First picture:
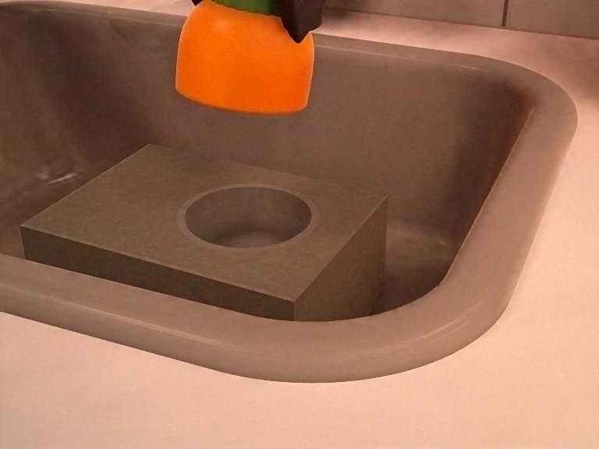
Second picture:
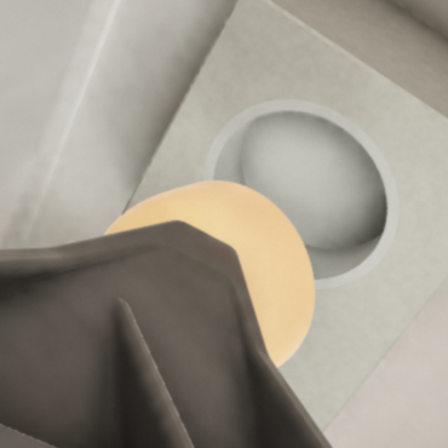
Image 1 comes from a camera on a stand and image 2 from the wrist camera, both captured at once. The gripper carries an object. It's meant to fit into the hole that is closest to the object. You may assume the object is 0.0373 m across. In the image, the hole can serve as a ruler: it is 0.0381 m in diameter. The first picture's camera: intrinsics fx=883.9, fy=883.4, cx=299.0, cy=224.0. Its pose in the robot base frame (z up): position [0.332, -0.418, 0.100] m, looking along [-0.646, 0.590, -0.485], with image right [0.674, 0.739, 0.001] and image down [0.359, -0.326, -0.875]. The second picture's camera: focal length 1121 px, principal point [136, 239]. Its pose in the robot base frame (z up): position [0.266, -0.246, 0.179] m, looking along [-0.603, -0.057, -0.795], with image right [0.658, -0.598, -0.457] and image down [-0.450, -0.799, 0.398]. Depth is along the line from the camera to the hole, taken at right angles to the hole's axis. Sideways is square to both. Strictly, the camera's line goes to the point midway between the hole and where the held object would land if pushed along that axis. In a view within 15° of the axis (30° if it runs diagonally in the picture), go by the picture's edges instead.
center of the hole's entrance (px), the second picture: [297, 198]
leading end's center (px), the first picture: [240, 95]
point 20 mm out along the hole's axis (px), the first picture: [245, 154]
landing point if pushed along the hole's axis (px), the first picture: [244, 214]
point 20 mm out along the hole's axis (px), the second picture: [261, 236]
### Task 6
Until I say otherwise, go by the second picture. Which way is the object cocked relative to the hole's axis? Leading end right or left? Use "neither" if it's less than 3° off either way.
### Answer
right
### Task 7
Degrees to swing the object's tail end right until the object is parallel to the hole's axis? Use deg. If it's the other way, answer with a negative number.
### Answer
11
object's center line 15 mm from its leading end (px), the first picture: [247, 41]
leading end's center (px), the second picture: [224, 279]
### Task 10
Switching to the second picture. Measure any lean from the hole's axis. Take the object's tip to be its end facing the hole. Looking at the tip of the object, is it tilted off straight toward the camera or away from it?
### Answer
Away
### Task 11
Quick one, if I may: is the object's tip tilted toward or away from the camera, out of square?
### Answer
Away
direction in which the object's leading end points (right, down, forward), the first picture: [-0.15, 0.92, 0.37]
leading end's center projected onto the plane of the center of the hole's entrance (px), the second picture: [295, 201]
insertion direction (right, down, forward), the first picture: [0.00, 0.87, 0.48]
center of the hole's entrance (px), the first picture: [247, 215]
